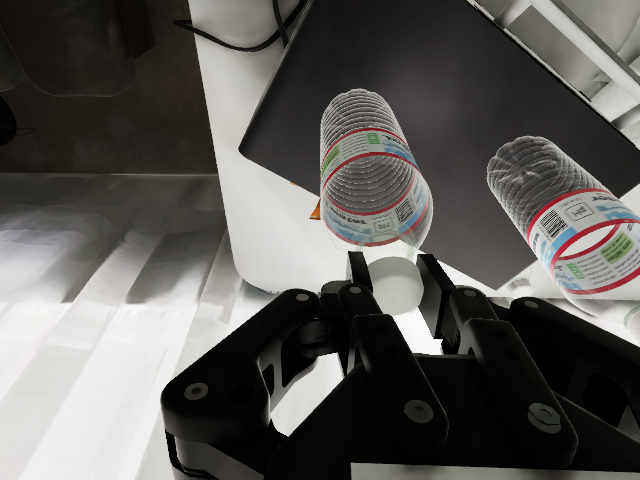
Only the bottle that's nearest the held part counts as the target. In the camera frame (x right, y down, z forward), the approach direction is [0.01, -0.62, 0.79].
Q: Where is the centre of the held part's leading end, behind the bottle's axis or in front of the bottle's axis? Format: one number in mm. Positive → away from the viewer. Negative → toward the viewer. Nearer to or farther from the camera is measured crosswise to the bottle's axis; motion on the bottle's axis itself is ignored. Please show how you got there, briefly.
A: Leading end at (389, 279), bottle at (384, 254)
Gap along the axis ≈ 13.3 mm
Pushed straight on, it lands at (385, 260)
Its miss has a component of 5.3 px away from the viewer
Scale that way ≈ 1.54 px/mm
Offset = 5.3 / 1.54 = 3.4 mm
So: 3.4
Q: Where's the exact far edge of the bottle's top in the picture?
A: (388, 275)
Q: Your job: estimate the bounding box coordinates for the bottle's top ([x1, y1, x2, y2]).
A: [355, 231, 414, 276]
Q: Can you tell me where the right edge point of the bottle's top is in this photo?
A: (414, 249)
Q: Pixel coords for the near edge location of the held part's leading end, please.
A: (385, 257)
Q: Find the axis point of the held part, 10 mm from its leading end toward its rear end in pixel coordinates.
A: (393, 295)
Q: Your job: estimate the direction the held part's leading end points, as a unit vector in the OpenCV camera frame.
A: [0.01, -0.61, 0.79]
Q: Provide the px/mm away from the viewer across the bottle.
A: 1.6
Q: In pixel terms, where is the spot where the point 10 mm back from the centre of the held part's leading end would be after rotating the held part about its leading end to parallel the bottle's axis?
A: (393, 295)
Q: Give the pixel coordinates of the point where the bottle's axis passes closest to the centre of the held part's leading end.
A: (388, 273)
